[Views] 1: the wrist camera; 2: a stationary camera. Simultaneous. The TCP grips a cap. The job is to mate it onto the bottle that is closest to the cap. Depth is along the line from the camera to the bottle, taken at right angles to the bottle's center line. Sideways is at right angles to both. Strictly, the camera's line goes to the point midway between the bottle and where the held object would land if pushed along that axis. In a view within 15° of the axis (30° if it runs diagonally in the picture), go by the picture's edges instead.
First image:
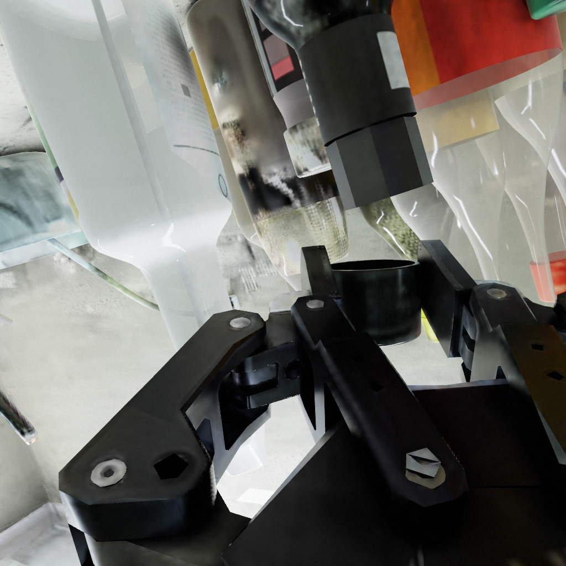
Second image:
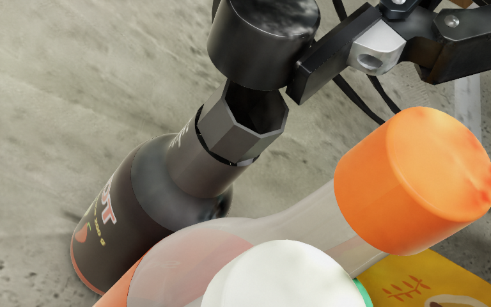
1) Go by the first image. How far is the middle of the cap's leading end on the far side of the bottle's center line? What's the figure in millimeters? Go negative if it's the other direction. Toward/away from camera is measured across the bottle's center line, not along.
3.2
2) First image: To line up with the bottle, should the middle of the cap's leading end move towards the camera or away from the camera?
towards
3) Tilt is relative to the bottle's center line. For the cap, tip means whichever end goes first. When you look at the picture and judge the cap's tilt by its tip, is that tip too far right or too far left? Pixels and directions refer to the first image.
The tip is too far right.
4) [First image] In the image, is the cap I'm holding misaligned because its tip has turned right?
Yes
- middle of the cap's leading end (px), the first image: [368, 264]
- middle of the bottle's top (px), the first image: [388, 196]
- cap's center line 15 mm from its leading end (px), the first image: [370, 308]
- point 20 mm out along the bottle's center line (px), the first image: [406, 257]
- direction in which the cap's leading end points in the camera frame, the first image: [-0.07, -0.99, -0.13]
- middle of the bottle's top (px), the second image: [255, 103]
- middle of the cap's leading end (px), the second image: [252, 55]
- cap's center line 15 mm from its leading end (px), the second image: [266, 23]
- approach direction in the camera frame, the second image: [-0.46, 0.45, 0.76]
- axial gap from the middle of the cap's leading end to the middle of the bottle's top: 19.1 mm
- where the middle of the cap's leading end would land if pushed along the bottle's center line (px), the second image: [227, 84]
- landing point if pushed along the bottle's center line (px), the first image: [351, 208]
